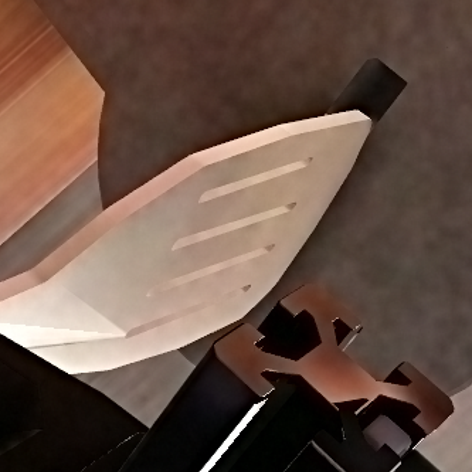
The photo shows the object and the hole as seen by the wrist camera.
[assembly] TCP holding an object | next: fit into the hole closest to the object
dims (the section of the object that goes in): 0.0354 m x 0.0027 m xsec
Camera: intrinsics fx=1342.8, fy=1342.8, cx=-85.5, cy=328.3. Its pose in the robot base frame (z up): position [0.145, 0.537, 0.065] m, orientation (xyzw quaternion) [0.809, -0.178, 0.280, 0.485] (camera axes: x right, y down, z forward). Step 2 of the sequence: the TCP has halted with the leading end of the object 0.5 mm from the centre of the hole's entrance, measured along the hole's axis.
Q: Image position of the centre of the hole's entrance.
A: (304, 179)
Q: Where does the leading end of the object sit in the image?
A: (316, 212)
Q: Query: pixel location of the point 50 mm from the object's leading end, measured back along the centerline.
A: (98, 284)
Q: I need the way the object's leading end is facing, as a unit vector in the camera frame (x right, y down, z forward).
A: [0.70, -0.22, 0.68]
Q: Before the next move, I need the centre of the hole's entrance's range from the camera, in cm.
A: 19.7 cm
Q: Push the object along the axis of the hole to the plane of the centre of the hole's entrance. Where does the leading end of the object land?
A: (318, 211)
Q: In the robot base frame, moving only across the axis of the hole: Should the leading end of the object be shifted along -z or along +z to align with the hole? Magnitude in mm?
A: -z, 4.3 mm
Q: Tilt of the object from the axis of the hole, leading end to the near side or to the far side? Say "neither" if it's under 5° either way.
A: neither
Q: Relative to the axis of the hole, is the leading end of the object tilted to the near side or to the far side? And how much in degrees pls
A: Near side, 1°
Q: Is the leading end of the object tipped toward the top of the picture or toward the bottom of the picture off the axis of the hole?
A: Down
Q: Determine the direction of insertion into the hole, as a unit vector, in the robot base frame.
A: [0.86, -0.51, 0.00]
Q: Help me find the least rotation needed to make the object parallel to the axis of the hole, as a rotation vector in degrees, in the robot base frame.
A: [1, 2, 0]
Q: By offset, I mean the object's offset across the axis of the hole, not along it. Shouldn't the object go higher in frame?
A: Yes
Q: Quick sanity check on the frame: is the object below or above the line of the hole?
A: Below
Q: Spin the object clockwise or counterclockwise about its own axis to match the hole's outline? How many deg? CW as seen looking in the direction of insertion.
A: Clockwise, 6°
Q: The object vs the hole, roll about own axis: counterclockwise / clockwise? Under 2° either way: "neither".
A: Counterclockwise
